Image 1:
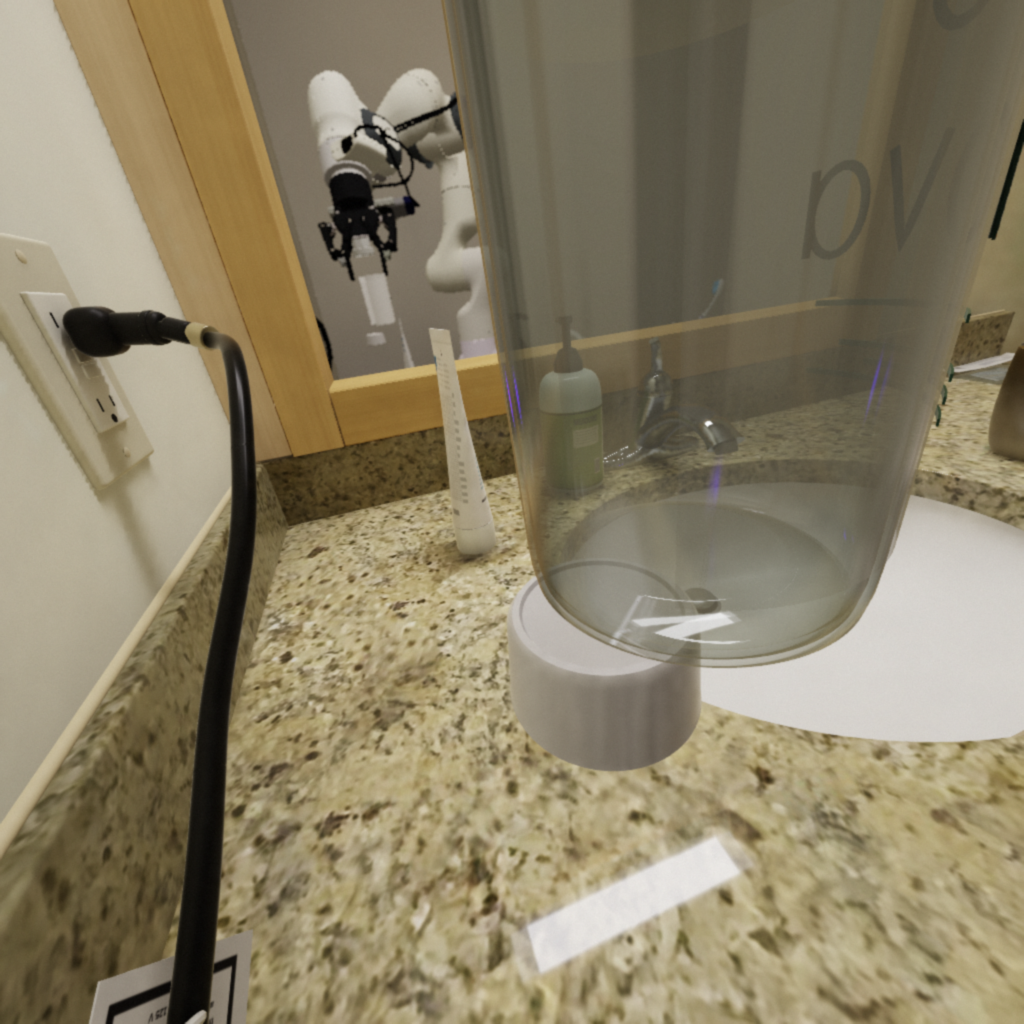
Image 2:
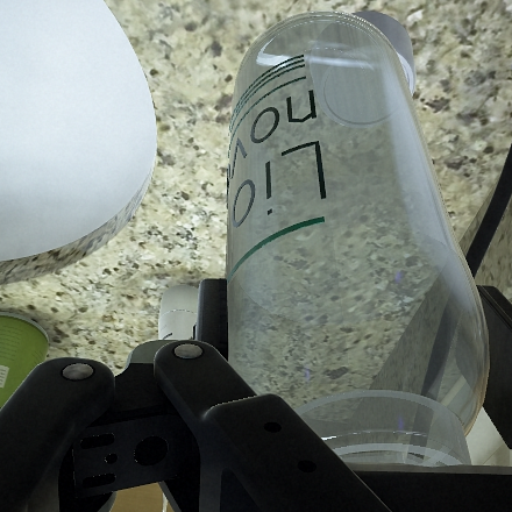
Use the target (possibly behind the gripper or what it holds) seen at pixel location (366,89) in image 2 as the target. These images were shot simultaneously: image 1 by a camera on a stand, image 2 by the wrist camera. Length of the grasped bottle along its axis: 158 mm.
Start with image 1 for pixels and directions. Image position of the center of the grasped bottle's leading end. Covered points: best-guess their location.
(682, 561)

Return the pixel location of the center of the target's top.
(598, 606)

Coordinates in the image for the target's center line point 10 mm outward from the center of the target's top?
(597, 559)

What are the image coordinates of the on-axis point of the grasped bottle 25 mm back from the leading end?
(686, 432)

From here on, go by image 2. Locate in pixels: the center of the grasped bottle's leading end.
(317, 85)

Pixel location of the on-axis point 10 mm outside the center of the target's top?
(369, 105)

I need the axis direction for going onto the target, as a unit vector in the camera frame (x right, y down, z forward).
[0.02, -0.73, 0.68]

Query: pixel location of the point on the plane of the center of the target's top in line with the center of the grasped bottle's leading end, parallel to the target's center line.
(316, 80)

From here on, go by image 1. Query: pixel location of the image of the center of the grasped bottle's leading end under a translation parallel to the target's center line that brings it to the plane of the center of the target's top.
(681, 577)

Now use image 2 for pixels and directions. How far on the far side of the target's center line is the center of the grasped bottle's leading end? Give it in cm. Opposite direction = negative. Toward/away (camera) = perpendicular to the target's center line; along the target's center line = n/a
-0.7

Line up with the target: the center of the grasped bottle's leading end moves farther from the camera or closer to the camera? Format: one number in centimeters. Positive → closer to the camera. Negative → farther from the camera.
-0.7

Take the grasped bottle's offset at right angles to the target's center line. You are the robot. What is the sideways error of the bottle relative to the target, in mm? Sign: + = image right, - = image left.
-16 mm

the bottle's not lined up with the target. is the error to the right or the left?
to the left

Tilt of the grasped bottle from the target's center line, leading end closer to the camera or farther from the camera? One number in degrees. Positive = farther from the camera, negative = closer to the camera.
-1

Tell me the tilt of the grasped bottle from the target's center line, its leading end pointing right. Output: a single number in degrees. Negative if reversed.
-1
